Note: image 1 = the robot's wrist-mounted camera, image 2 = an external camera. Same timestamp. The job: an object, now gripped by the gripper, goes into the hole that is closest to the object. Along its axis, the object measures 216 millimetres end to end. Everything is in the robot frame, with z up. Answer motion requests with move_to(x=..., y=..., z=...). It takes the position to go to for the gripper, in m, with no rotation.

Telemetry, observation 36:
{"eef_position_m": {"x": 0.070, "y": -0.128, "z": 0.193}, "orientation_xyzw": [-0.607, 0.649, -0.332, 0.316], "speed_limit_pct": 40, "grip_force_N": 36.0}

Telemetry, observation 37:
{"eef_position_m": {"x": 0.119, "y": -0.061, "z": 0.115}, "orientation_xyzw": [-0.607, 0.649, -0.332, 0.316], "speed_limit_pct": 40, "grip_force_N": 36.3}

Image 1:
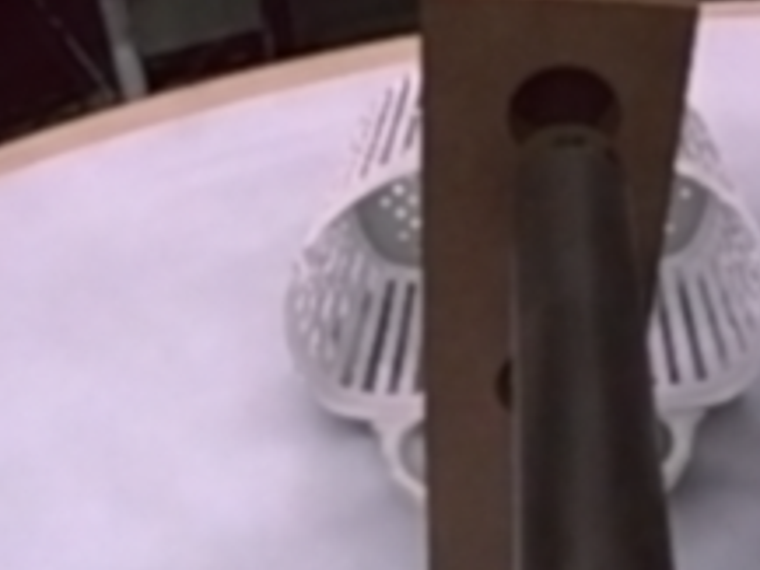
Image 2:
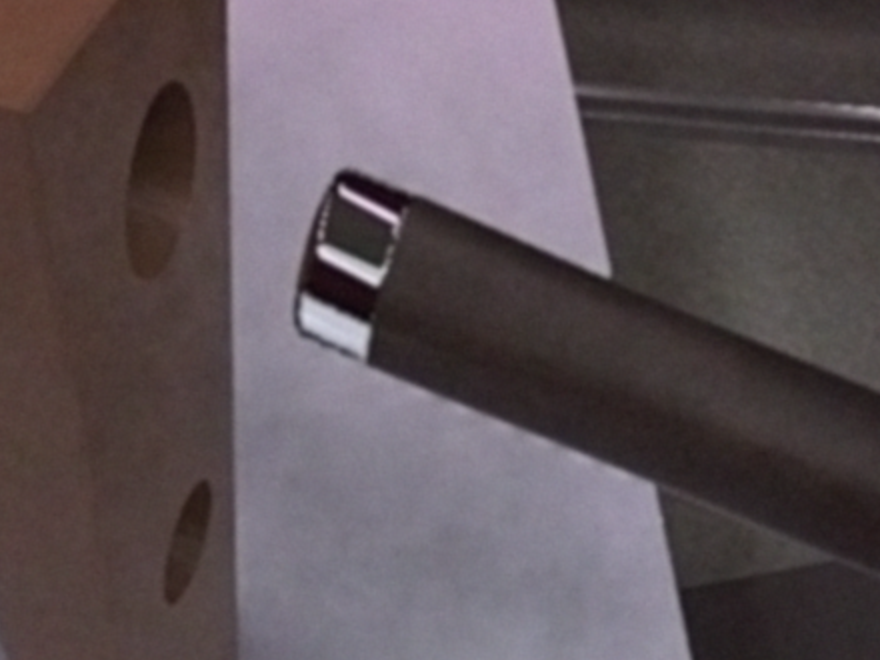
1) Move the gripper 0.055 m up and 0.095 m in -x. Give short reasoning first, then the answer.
Now at {"x": 0.119, "y": -0.061, "z": 0.115}
Move by {"x": -0.095, "y": 0.000, "z": 0.055}
x: 0.119 - 0.095 = 0.024
y: -0.061 + 0.000 = -0.061
z: 0.115 + 0.055 = 0.170
Final answer: move_to(x=0.024, y=-0.061, z=0.170)
